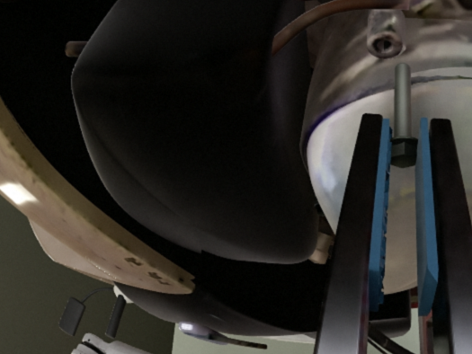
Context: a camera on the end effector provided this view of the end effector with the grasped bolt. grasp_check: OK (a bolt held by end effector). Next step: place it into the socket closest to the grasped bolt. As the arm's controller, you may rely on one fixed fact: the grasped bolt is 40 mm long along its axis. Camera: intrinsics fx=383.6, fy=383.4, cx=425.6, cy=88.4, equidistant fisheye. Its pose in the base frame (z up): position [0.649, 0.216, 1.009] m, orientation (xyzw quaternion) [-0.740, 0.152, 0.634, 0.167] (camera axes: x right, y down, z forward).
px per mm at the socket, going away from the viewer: 1.8

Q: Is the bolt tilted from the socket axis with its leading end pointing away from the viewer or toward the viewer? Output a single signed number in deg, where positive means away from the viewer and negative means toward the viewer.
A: 0

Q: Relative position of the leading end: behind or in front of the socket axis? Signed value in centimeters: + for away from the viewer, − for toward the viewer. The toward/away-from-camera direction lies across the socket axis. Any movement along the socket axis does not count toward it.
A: -0.44

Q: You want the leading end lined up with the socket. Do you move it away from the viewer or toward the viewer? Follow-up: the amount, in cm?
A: away, 0.44 cm
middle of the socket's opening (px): (384, 46)

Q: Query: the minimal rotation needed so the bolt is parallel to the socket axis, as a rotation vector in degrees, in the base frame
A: [0, 0, 0]

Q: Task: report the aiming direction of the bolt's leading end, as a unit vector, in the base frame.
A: [-0.24, 0.97, -0.01]
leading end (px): (402, 67)

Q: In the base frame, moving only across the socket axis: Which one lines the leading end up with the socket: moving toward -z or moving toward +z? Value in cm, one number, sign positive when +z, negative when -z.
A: +0.68
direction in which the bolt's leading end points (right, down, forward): [-0.04, -0.77, 0.64]

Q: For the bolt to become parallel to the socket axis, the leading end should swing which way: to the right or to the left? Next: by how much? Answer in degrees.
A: 0°

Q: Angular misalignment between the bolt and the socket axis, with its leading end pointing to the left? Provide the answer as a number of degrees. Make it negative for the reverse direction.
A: 0
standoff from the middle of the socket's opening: 1.56 cm
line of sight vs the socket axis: 44°
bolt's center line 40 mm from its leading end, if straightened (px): (404, 162)
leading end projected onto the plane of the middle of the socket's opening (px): (402, 39)
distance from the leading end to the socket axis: 0.84 cm
